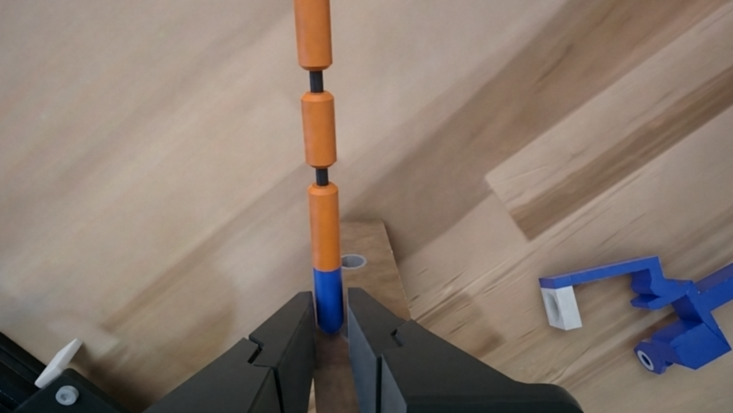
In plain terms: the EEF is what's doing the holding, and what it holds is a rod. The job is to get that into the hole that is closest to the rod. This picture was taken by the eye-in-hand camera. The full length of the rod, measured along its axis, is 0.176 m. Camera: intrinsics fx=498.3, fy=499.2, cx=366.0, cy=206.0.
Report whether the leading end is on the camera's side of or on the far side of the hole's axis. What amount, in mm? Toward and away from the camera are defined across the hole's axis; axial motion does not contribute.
0 mm
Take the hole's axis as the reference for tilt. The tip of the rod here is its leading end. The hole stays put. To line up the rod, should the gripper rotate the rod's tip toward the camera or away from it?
Rotate the tip 4° toward the camera.
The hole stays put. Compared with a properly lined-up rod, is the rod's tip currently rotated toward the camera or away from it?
The tip is rotated 4° away from the camera.
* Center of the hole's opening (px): (359, 331)
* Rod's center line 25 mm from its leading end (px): (327, 260)
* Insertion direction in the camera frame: [0.02, 0.93, 0.37]
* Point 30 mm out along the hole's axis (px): (357, 242)
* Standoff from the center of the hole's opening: 1 mm
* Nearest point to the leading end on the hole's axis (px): (359, 329)
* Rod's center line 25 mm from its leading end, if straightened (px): (327, 257)
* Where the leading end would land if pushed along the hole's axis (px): (331, 333)
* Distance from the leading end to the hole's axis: 9 mm
